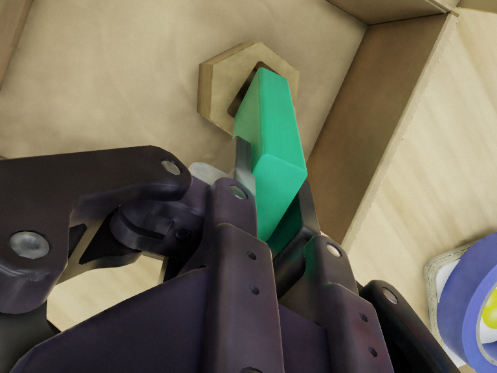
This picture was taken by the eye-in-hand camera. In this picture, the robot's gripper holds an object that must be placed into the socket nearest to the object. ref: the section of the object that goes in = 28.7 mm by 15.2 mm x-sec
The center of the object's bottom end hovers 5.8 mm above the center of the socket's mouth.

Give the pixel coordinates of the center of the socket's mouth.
(255, 95)
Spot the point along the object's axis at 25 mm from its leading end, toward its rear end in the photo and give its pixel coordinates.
(261, 120)
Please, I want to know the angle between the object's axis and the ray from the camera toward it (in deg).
19
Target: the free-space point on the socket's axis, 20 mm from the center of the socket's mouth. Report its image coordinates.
(268, 98)
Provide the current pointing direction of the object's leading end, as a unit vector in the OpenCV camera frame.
[0.01, -0.50, 0.87]
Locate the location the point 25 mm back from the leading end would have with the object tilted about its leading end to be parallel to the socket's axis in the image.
(278, 104)
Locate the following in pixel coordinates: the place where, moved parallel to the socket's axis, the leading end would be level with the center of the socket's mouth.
(256, 99)
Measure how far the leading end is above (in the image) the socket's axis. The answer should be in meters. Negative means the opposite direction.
-0.002
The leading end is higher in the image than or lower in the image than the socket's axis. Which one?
Lower
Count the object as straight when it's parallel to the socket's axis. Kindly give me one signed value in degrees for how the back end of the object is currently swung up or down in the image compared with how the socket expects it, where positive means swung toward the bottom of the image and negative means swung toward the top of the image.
+18°
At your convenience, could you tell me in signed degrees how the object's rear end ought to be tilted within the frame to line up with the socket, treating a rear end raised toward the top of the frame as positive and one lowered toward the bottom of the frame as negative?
+18°
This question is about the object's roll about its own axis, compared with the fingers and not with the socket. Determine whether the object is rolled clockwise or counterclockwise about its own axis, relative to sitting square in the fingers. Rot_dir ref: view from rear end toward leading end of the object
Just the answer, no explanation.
Counterclockwise
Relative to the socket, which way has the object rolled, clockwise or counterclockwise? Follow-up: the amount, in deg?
11° counterclockwise
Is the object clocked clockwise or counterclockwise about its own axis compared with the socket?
Counterclockwise
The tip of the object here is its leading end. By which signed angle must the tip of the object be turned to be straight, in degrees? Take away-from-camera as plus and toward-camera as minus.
-13°
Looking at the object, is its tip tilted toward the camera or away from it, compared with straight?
away
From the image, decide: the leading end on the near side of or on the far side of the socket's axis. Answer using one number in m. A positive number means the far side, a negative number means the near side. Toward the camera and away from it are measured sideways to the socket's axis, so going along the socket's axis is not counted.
+0.001
